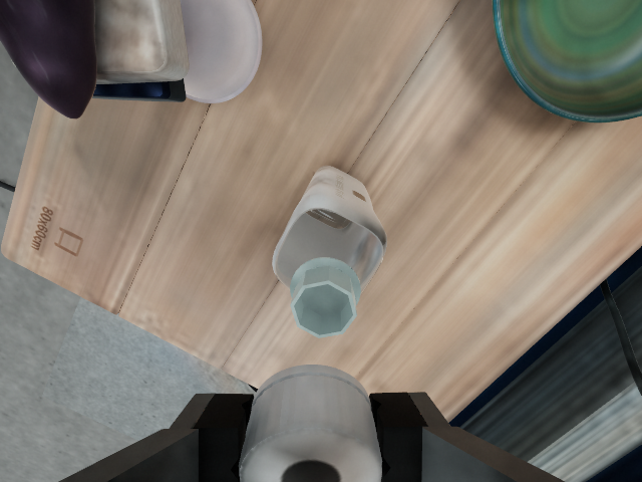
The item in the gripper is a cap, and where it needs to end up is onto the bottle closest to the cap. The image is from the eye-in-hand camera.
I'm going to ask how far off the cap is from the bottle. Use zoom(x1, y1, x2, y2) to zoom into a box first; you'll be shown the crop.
zoom(90, 152, 420, 482)
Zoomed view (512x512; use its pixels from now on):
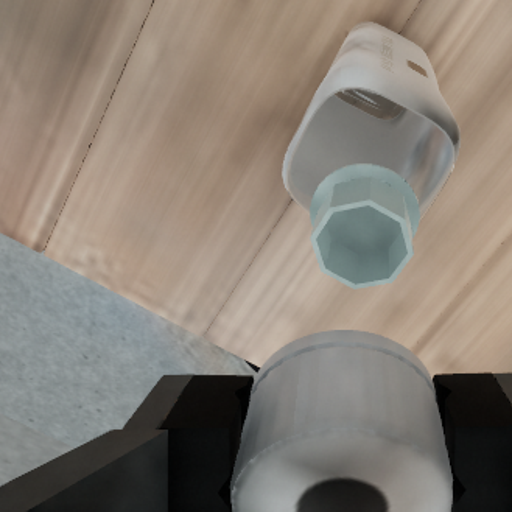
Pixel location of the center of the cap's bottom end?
(343, 400)
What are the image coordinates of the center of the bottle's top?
(361, 246)
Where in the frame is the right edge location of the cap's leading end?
(434, 403)
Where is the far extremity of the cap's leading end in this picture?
(337, 463)
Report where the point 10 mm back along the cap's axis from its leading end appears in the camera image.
(342, 457)
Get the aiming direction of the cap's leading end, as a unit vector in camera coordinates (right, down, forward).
[-0.02, -0.35, 0.94]
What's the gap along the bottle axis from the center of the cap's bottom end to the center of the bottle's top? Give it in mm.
41.1 mm
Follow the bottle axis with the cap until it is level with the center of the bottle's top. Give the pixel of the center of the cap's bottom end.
(357, 261)
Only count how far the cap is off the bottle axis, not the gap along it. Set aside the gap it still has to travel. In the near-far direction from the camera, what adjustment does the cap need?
Move it nearer the camera.
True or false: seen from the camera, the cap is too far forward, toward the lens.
False
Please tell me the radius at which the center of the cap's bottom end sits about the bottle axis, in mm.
4.7
